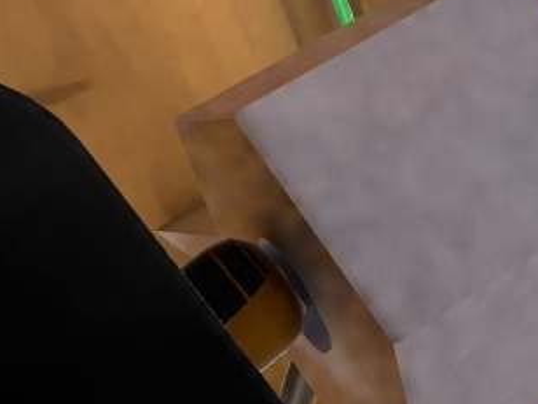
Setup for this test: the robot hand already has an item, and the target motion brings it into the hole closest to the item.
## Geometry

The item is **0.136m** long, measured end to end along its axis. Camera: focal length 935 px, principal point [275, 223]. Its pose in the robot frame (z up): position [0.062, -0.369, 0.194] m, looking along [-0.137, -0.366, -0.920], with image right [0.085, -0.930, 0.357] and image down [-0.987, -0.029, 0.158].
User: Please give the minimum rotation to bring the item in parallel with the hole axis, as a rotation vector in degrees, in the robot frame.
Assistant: [4, 2, -9]
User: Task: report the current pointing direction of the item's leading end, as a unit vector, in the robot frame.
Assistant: [0.66, -0.75, 0.08]
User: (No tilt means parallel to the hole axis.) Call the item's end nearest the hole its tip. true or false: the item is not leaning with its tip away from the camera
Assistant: true
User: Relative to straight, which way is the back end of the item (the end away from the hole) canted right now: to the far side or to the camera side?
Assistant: Far side
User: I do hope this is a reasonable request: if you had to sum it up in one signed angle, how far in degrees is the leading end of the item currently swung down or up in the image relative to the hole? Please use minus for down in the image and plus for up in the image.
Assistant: +7°
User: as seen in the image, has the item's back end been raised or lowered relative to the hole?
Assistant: it's been lowered.
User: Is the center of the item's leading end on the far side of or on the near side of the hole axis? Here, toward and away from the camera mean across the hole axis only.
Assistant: near side
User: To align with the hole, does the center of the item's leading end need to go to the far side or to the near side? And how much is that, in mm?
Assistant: far side, 5.0 mm
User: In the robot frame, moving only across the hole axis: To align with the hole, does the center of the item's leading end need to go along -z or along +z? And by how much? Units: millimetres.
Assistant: -z, 3.4 mm
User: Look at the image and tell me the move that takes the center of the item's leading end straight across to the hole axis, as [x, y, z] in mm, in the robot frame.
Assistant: [-4.1, -2.6, -3.4]
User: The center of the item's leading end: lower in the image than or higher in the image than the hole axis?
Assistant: higher
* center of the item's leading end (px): [283, 271]
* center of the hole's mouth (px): [292, 296]
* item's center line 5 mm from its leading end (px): [250, 297]
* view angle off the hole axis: 78 degrees
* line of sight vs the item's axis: 85 degrees
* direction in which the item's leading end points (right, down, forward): [0.78, -0.61, 0.11]
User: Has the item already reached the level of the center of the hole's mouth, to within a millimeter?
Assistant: yes
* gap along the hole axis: 0.6 mm
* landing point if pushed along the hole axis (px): [286, 269]
